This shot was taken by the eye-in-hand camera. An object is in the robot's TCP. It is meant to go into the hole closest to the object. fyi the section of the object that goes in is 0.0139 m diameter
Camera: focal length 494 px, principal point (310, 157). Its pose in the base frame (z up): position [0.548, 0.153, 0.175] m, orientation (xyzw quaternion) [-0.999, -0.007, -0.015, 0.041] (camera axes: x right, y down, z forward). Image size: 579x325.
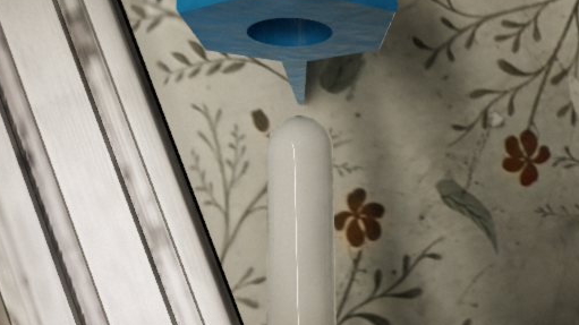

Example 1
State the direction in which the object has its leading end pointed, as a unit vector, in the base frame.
[-0.02, 0.99, 0.13]
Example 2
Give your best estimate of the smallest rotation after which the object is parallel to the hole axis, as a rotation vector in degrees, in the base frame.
[-8, 0, 0]
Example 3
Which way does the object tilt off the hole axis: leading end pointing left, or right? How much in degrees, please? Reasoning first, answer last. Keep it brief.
Leading end at (299, 115)
30 mm back along its center line: (300, 262)
If it were straight, that would be at (299, 266)
The difference has a component of 1.3 px right
At about 5.0 px/mm, that's 1.3 / 5.0 = 0.3 mm
Its rear end leans asin(0.3 / 30) = 1° that way, so its leading end points left
Answer: 1° left
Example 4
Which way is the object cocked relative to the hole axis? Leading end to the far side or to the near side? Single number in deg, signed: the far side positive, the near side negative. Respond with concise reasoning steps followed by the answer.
If it were straight, the object would be seen about 80° from end-on
It's seen about 88° from end-on
Its rear end leans 88 - 80 = 8° to the far side, so its leading end points to the near side
Answer: -8
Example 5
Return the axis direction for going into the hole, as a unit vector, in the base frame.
[-0.01, 1.00, 0.00]
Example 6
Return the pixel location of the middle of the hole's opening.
(289, 33)
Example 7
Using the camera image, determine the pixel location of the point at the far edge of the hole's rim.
(290, 46)
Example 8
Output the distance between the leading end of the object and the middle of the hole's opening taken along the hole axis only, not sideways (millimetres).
16.3
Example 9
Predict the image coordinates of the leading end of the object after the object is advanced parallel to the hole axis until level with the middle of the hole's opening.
(299, 36)
